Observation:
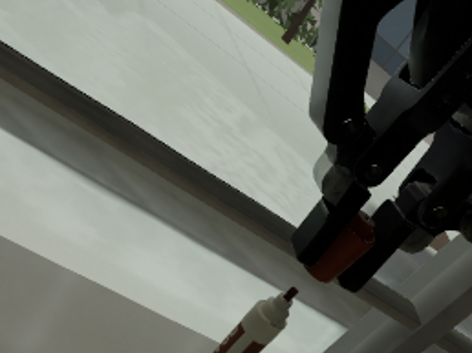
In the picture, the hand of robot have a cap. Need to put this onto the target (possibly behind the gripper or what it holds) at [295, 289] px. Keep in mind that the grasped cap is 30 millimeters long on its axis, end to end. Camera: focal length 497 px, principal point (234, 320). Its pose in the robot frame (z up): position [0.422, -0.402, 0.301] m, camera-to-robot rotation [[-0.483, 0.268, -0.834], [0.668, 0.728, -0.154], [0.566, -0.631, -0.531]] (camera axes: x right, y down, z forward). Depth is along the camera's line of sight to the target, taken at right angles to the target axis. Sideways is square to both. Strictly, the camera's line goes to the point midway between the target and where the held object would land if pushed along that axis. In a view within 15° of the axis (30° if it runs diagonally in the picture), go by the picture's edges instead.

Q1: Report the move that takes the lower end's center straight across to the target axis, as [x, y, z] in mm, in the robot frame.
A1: [-0.1, 0.2, 0.0]
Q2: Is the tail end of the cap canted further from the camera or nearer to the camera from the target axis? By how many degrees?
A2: Nearer, 4.9 degrees
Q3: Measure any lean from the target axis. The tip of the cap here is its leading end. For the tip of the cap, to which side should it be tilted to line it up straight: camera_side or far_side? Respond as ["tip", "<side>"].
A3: ["tip", "camera_side"]
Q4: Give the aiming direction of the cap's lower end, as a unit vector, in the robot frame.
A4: [-0.08, -0.05, -1.00]
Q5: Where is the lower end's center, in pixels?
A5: (316, 266)
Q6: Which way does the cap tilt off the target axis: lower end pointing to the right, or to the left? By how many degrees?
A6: Left, 2.3 degrees
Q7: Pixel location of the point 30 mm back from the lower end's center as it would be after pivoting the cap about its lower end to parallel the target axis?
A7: (365, 215)
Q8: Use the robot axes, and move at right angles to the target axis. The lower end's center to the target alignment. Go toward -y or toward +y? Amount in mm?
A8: +y, 0.2 mm
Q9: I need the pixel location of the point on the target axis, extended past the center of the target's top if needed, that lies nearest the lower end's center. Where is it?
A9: (316, 267)
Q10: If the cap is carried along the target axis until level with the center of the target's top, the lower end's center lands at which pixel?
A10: (294, 289)
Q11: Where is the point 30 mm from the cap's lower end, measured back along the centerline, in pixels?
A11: (366, 218)
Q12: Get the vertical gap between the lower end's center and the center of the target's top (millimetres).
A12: 14.5 mm
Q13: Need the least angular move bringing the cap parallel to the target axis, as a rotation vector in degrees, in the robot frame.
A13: [3, -5, 0]
